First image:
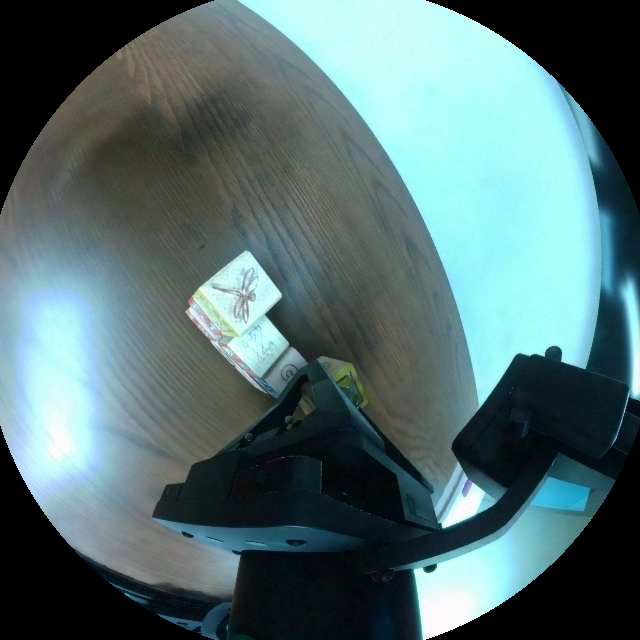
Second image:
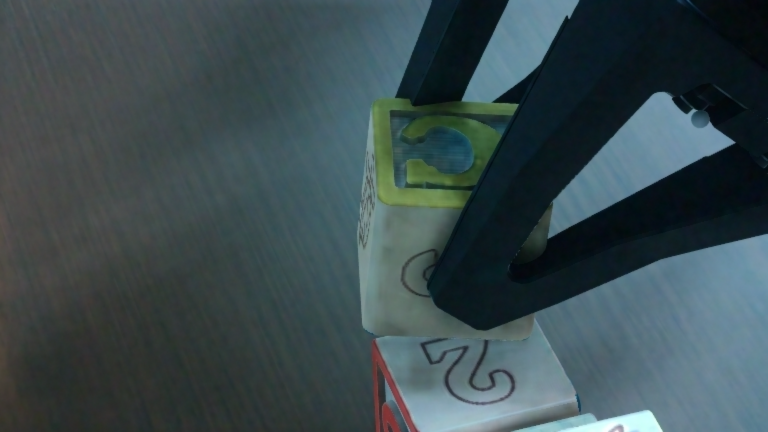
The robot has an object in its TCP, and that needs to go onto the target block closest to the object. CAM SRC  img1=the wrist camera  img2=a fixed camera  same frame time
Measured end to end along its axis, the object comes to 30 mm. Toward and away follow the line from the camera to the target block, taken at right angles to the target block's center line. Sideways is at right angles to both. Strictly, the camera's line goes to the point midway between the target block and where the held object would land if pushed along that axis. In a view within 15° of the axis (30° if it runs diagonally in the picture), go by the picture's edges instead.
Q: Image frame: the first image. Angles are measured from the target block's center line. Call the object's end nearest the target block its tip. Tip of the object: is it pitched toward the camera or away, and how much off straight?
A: Away, 6°
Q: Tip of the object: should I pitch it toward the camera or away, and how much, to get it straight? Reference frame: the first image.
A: Toward, 6°
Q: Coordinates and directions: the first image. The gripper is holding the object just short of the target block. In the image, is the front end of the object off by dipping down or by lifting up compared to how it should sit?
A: up
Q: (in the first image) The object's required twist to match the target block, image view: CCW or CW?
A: CCW
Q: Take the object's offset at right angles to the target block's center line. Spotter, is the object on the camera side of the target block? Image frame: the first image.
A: No
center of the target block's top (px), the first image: (293, 378)
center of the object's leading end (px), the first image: (314, 386)
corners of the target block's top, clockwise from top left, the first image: (294, 346), (318, 374), (292, 407), (264, 381)
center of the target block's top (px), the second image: (474, 366)
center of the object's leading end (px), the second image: (442, 284)
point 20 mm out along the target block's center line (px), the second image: (472, 278)
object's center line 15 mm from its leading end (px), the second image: (451, 219)
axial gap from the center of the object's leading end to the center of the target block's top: 1.3 cm
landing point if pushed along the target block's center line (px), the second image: (444, 342)
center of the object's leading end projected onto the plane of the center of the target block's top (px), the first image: (303, 382)
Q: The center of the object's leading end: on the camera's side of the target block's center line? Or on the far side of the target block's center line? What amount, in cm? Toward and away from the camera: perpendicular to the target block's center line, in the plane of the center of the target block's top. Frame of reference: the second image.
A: 0.7 cm to the far side
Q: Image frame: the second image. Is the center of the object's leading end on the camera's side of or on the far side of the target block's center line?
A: far side
